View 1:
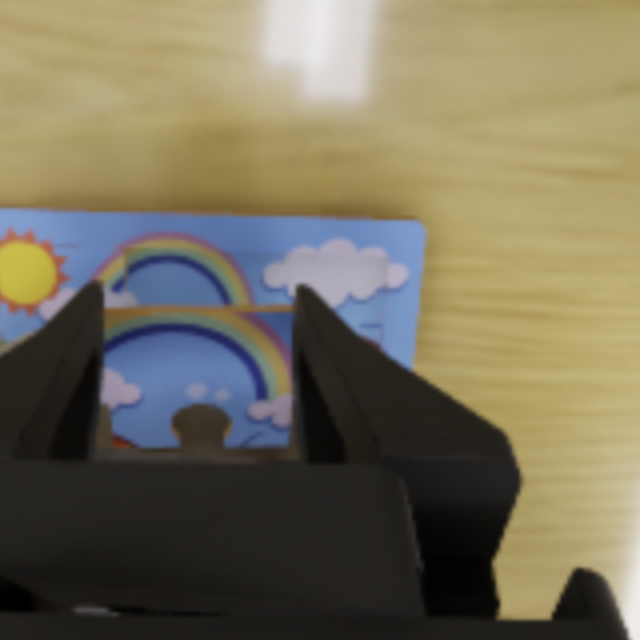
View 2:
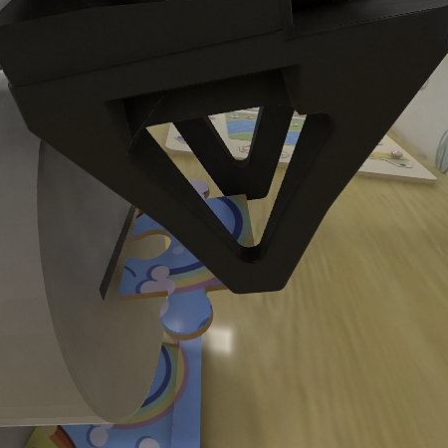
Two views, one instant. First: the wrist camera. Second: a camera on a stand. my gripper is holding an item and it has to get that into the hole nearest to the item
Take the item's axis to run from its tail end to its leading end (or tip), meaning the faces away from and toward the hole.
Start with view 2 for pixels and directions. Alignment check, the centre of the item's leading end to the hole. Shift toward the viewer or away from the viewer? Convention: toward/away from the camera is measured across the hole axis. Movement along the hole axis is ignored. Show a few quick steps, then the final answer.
View 2: leading end at (130, 248), hole at (128, 222)
View 1: leading end at (201, 443), hole at (153, 457)
Let g be the gap along the axis, d the offset away from view 2's camera, and s the offset downward in view 2
s ≈ 9.5 mm
In view 2 it looks -0.3 mm out along the axis: 0.95 g + 0.3 d - 0.01 s = -0.3
In view 1 it looks 12.1 mm across the axis (right is positive): -0.72 d + 0.7 s = 12.1
Solving: g = 2.2 mm, d = -7.6 mm
Answer: away
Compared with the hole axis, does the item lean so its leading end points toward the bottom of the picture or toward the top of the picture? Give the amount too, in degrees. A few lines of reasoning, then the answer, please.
Leading end at (130, 248)
30 mm back along its center line: (215, 237)
If it were straight, that would be at (215, 239)
The difference has a component of 2.1 px toward the top of the picture
At about 3.06 px/mm, that's 2.1 / 3.06 = 0.7 mm
Its tail end leans asin(0.7 / 30) = 1° that way, so its leading end points toward the bottom of the picture
Answer: down, 1°
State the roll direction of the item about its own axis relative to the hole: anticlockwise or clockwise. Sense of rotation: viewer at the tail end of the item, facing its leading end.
anticlockwise
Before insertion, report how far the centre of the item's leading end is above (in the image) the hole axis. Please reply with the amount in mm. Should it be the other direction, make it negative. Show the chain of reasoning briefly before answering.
Leading end at (130, 248), hole at (128, 222)
Gap along the axis ≈ 2.2 mm
Pushed straight in, it lands at (123, 249)
Its miss has a component of 26.7 px toward the bottom of the picture
Scale that way ≈ 2.82 px/mm
Offset = 26.7 / 2.82 = 9.5 mm
Answer: -9.5
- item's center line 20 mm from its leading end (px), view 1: (200, 384)
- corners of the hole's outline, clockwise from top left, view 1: (6, 440), (306, 461), (306, 475), (1, 453)
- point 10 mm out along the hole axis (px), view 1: (151, 428)
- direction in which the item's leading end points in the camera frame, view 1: [0.02, 0.77, 0.64]
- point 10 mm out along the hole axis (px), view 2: (154, 219)
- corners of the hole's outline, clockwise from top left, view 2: (143, 172), (145, 181), (103, 301), (98, 289)
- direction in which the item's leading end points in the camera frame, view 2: [-0.97, 0.17, 0.17]
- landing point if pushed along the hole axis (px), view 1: (201, 450)
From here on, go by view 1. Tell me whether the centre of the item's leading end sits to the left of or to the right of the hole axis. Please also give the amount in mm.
right, 12.0 mm
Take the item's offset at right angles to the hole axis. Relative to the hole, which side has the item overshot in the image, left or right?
Right
